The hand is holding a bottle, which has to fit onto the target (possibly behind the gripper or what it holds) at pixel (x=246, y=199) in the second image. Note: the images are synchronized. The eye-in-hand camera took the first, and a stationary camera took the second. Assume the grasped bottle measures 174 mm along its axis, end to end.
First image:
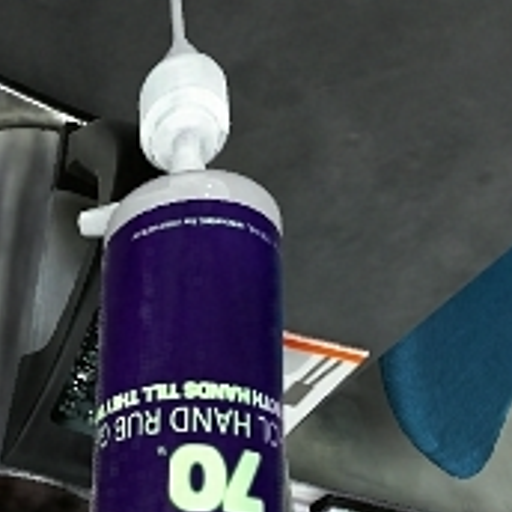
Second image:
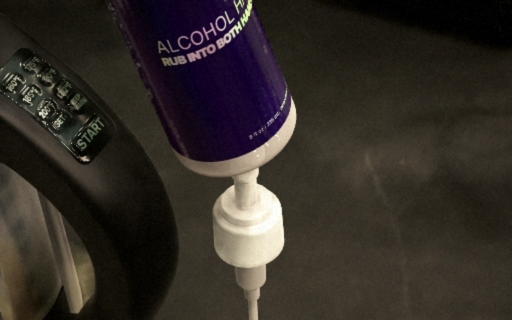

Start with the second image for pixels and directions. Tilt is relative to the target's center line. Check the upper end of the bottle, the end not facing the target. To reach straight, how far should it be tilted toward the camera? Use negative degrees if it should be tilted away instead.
2°
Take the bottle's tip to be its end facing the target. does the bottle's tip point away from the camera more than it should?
no
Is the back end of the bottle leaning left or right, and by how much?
Left, 14°
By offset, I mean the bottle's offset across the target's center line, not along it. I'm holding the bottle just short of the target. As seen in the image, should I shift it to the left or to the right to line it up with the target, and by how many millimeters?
To the right, 1.6 mm
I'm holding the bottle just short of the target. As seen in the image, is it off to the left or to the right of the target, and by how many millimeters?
To the left, 1.6 mm
